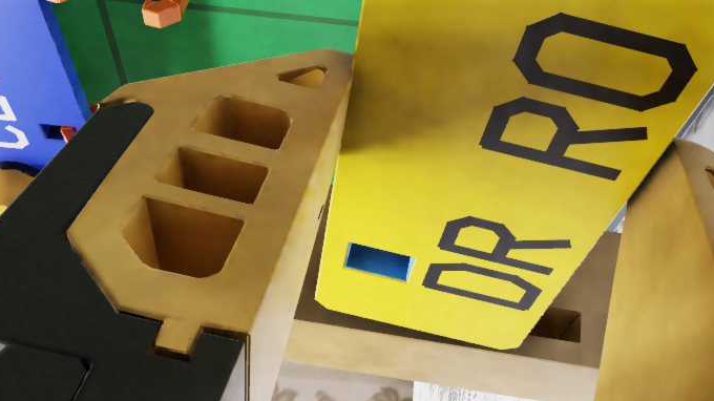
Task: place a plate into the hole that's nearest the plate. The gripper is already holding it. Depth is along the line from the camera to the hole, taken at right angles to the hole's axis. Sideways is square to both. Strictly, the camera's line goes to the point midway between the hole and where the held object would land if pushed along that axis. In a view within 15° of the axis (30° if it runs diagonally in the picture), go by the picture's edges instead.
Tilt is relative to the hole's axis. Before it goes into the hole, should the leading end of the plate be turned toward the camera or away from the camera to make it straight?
away

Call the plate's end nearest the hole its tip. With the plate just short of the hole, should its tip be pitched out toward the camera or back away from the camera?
Back away from the camera

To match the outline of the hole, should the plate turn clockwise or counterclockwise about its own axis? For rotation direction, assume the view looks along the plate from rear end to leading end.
counterclockwise

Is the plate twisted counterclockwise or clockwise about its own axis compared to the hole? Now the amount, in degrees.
clockwise, 4 degrees

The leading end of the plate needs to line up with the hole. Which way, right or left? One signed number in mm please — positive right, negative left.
13

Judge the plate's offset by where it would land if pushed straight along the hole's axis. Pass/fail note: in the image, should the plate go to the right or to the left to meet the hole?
To the right

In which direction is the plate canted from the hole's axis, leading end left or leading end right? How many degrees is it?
left, 1 degree

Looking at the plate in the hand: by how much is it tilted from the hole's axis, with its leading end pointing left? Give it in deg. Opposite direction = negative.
1

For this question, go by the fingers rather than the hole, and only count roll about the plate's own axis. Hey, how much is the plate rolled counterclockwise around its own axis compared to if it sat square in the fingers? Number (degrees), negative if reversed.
0

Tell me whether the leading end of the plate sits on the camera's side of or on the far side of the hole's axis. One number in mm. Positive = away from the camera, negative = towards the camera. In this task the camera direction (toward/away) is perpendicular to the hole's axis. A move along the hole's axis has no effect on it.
-12

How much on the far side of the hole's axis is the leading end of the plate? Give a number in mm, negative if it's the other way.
-12

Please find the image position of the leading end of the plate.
(417, 315)

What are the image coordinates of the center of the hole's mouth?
(484, 311)

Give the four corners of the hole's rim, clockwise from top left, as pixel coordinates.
(390, 280), (581, 312), (580, 343), (385, 311)

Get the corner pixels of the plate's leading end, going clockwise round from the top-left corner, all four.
(327, 280), (511, 323), (507, 351), (320, 307)

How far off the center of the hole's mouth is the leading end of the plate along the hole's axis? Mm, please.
9 mm

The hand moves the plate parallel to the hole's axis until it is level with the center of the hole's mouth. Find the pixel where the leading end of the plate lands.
(411, 330)
